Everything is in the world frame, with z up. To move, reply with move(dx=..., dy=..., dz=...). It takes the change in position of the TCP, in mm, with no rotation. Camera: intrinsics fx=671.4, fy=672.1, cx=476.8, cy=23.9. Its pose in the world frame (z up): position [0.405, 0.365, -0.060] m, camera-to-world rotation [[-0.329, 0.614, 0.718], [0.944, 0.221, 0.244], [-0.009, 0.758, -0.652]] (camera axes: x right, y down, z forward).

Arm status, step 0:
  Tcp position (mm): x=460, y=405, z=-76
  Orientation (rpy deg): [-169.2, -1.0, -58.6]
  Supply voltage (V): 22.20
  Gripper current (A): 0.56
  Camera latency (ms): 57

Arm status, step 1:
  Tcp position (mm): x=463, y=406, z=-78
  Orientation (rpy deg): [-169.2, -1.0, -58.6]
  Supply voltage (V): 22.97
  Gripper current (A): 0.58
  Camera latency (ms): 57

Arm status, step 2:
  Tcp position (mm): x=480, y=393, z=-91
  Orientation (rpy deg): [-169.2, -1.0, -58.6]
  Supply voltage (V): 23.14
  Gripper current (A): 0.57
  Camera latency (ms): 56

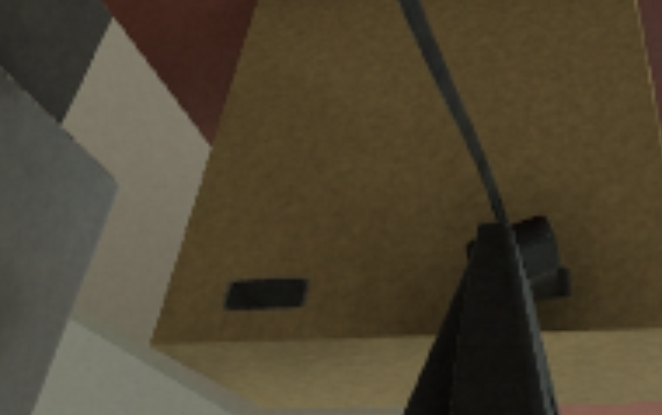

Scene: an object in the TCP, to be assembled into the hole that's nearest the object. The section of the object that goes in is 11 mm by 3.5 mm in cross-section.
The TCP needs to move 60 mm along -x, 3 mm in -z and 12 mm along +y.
move(dx=-60, dy=12, dz=-3)

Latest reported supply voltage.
23.14 V
